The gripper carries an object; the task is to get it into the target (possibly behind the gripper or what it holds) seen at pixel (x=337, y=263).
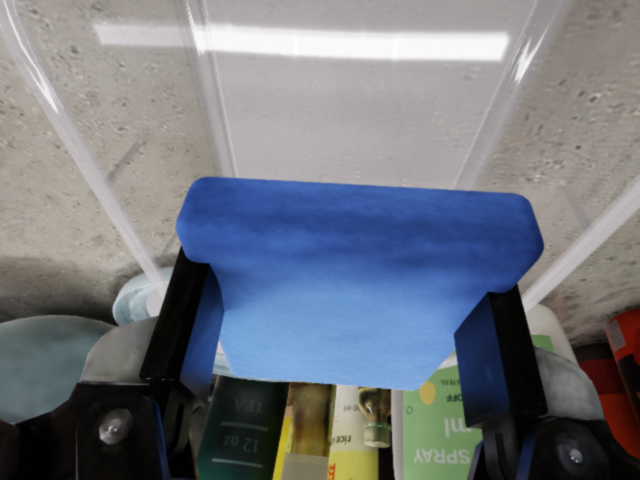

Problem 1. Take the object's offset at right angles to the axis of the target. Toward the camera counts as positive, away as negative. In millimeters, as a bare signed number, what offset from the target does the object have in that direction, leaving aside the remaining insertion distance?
-6.2

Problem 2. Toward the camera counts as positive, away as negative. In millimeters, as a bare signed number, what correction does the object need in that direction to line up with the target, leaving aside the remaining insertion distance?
6.2

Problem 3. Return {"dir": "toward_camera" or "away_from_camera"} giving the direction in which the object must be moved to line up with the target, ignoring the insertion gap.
{"dir": "toward_camera"}
